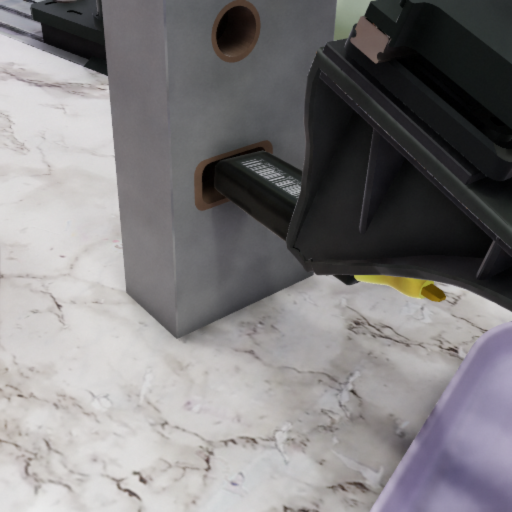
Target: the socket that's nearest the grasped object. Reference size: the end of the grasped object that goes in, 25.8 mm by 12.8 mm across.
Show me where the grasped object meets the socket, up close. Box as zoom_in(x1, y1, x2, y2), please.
zoom_in(170, 60, 350, 240)
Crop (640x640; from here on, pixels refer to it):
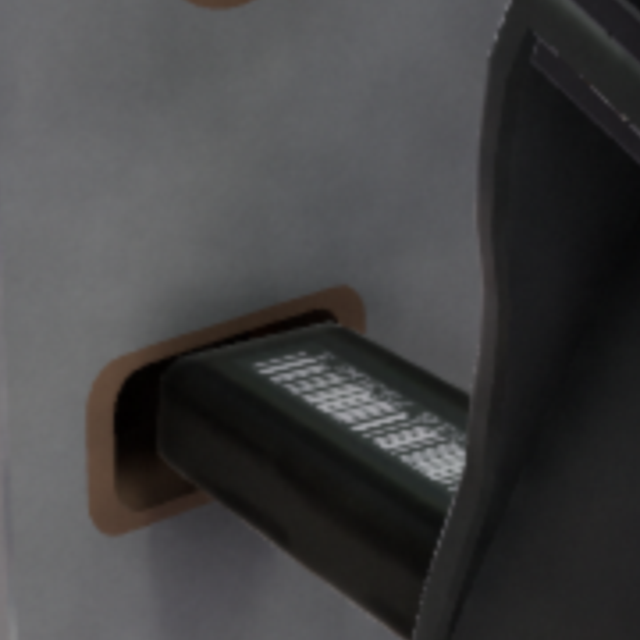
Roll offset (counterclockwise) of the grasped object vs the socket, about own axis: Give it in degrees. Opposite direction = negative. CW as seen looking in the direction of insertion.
-4
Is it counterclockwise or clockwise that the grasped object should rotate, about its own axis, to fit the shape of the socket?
Counterclockwise
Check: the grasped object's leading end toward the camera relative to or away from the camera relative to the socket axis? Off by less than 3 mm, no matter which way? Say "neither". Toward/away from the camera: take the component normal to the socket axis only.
neither
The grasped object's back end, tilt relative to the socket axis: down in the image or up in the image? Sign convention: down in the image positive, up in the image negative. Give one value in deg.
1
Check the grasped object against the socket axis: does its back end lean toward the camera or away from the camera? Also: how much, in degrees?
Toward, 1°
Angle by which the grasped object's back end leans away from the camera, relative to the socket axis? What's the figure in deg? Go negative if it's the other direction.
-1
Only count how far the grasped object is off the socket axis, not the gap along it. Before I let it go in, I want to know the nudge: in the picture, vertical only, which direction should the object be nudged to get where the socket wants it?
Down
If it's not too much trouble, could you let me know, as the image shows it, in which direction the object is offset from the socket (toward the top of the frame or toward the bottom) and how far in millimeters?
Toward the top of the frame, 3 mm
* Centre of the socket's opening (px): (230, 409)
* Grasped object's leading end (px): (243, 385)
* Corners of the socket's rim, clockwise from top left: (113, 374), (341, 299), (336, 440), (115, 521)
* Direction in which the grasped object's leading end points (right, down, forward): [-0.61, -0.46, 0.65]
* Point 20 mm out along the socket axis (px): (349, 483)
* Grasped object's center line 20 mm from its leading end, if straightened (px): (365, 459)
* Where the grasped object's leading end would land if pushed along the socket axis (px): (234, 379)
